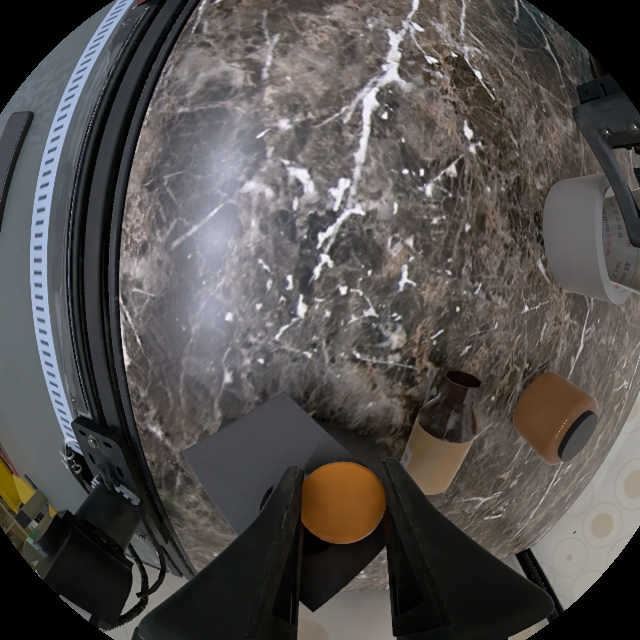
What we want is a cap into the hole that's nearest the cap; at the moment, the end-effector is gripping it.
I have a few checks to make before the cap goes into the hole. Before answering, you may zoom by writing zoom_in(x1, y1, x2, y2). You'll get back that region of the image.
zoom_in(190, 380, 430, 620)
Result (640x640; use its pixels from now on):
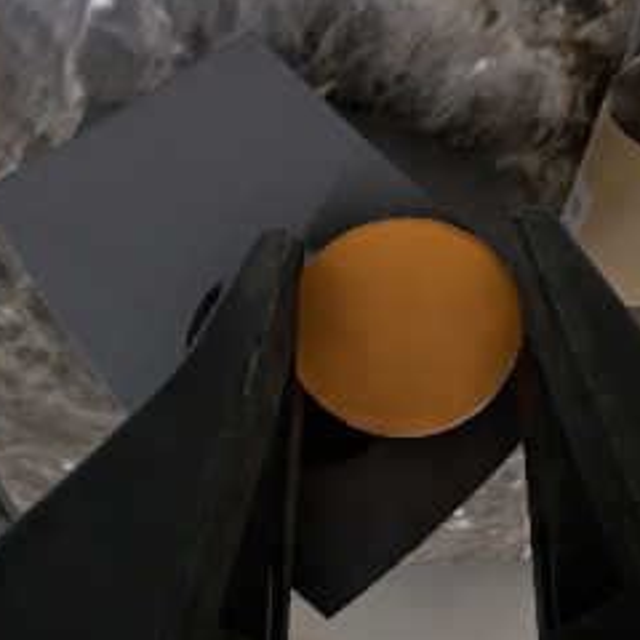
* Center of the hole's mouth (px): (305, 355)

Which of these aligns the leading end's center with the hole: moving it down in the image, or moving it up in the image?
Down

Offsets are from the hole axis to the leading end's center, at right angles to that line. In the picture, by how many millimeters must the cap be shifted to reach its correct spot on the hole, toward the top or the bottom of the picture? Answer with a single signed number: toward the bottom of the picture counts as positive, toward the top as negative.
+2 mm
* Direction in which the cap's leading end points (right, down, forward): [0.11, 0.79, 0.61]
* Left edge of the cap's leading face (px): (299, 340)
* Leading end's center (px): (407, 338)
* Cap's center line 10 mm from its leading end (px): (404, 325)
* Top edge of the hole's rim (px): (308, 250)

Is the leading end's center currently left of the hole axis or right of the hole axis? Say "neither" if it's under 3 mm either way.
Right

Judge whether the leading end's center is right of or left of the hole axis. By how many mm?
Right, 15 mm

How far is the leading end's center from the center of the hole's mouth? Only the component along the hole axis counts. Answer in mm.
Can't tell exactly when looking along the axis: about 0 to 8 mm. A side view would help.
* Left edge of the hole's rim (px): (185, 346)
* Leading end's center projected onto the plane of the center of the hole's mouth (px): (403, 342)
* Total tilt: 11.8°
